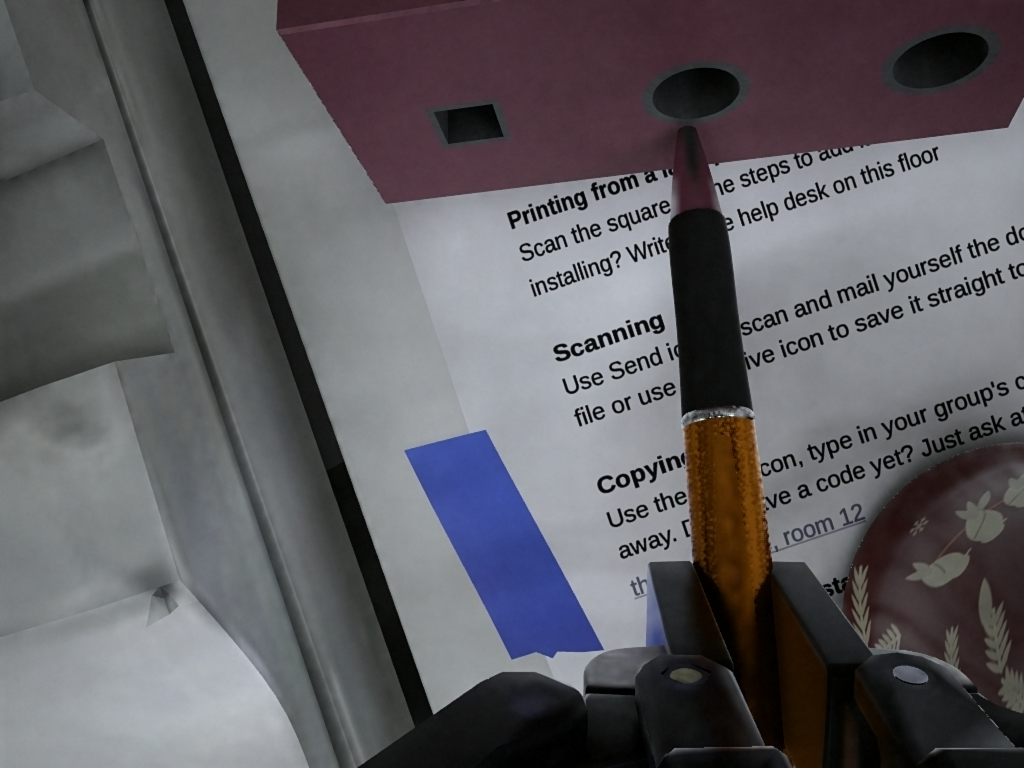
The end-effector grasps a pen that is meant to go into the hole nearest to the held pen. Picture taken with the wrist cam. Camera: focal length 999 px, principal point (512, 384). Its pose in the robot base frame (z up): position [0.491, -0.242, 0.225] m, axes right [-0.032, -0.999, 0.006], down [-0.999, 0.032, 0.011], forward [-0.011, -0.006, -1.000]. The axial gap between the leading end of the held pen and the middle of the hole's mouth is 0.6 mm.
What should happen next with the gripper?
Move the pen 2.2 mm right and 10.1 mm closer to the camera. Then push it straight in.

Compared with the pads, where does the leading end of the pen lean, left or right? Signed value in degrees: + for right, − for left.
-3

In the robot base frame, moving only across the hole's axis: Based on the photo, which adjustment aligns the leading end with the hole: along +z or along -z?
+z

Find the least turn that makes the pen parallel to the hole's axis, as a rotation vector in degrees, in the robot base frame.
[0, 1, 0]

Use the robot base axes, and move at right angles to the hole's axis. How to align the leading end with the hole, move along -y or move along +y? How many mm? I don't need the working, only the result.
0.0 mm

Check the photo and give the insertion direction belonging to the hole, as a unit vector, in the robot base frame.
[0.94, 0.00, -0.33]

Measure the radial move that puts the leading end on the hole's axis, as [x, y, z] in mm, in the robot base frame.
[3.4, 0.0, 9.8]

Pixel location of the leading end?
(686, 130)

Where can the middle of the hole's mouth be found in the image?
(695, 94)

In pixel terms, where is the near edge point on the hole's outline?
(693, 68)

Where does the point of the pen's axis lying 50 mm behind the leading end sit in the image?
(714, 390)

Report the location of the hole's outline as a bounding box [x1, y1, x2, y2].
[652, 67, 739, 118]

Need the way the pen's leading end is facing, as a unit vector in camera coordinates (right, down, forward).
[-0.04, -0.95, 0.30]

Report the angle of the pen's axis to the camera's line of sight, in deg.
59°

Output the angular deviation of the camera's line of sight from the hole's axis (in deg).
56°

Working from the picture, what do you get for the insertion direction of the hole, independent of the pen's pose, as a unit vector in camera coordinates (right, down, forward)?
[-0.03, -0.95, 0.32]

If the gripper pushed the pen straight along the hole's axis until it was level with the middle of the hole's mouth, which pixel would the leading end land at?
(686, 127)
